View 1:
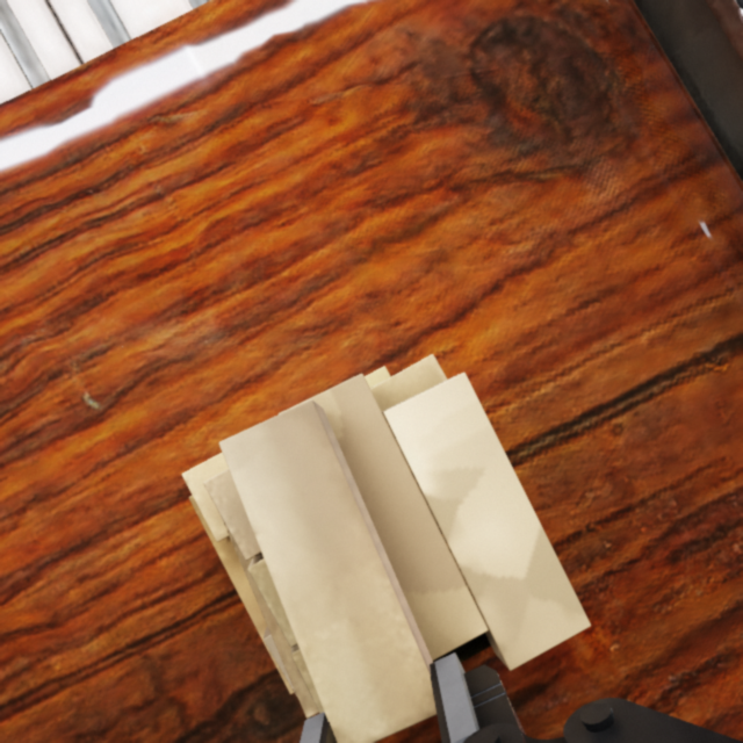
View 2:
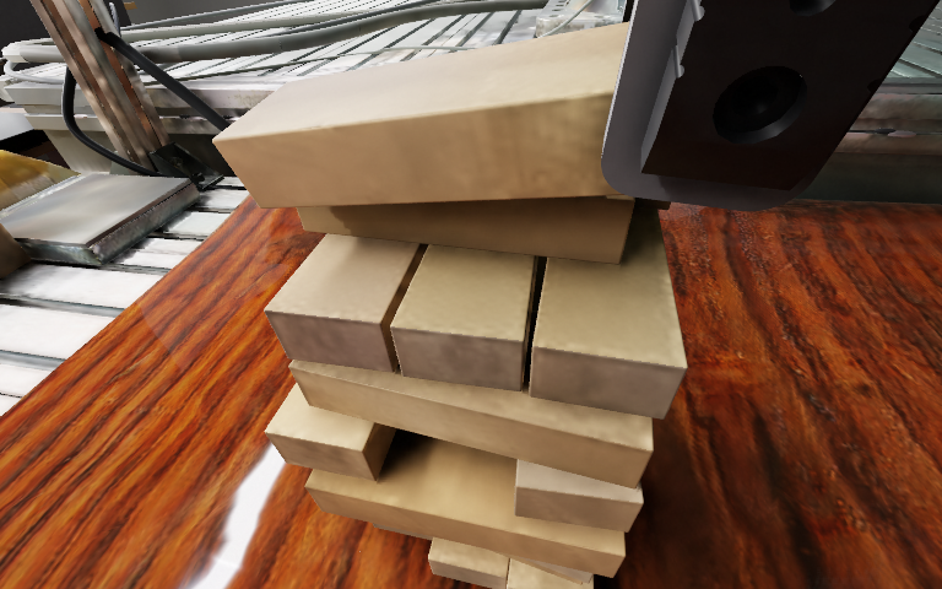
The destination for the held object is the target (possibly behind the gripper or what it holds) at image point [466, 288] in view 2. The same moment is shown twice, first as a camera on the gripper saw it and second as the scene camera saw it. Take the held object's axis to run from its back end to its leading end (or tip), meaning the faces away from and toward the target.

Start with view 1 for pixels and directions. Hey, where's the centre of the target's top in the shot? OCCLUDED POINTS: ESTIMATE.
(307, 583)
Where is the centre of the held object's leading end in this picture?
(336, 563)
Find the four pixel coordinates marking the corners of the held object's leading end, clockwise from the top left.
(236, 446), (322, 406), (446, 691), (351, 734)
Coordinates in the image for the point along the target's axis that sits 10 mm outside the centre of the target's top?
(307, 591)
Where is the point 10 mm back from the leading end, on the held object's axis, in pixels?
(329, 567)
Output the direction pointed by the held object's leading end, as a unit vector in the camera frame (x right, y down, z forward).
[0.10, 0.18, 0.98]
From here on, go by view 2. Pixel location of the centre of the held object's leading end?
(449, 164)
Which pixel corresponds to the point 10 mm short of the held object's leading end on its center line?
(433, 111)
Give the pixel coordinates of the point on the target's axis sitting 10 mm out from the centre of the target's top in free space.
(463, 247)
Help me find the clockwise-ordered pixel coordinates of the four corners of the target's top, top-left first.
(430, 245), (541, 260), (516, 347), (380, 321)
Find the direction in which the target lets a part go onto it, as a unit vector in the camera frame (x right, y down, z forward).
[0.05, 0.76, 0.65]
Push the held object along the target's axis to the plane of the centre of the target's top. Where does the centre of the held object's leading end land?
(457, 256)
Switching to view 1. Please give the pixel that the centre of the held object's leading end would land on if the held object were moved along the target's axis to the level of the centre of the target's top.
(333, 549)
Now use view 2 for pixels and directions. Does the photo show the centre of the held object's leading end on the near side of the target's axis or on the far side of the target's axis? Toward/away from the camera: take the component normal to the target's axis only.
Far side
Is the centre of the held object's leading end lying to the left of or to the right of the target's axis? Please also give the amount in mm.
1.4 mm left
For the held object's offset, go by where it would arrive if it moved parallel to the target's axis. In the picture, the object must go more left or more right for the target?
More right
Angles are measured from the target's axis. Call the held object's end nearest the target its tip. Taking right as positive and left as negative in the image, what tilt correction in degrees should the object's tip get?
-11°
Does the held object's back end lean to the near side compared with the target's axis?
Yes
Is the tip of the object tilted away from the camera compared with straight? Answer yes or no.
yes
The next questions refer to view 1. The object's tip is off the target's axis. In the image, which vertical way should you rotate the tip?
Up
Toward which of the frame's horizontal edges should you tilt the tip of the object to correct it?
Toward the top edge
